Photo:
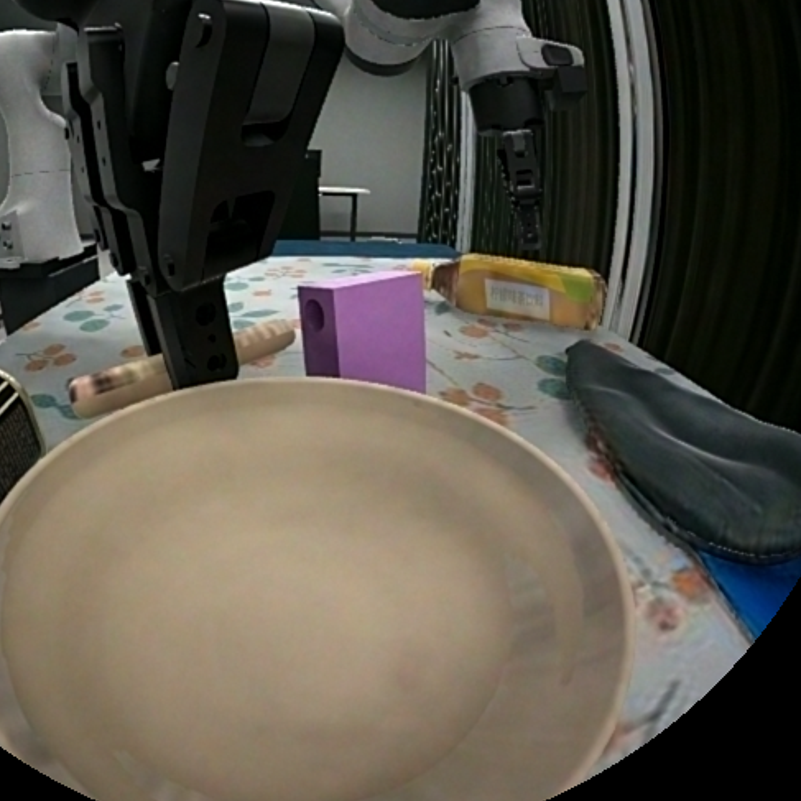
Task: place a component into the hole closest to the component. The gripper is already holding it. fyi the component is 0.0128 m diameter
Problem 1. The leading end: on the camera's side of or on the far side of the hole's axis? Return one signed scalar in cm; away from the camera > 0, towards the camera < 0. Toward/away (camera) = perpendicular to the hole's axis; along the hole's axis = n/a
0.8

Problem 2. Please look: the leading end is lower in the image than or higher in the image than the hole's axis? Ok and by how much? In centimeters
Lower, 0.4 cm

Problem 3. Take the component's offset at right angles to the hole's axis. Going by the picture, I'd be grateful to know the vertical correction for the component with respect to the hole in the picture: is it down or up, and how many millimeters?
Up, 4 mm

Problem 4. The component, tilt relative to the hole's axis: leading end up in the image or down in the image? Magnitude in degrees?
Up, 4.6 degrees

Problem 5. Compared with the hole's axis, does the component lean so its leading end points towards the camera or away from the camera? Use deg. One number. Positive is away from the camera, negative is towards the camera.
8.7
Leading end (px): [287, 331]
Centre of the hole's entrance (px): [314, 315]
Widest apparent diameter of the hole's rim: 34 px
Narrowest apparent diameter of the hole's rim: 19 px
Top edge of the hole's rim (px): [310, 298]
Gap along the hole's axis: 0.9 cm
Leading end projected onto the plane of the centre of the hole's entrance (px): [306, 327]
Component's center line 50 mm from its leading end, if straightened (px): [165, 358]
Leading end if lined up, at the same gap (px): [295, 319]
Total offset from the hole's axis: 0.9 cm
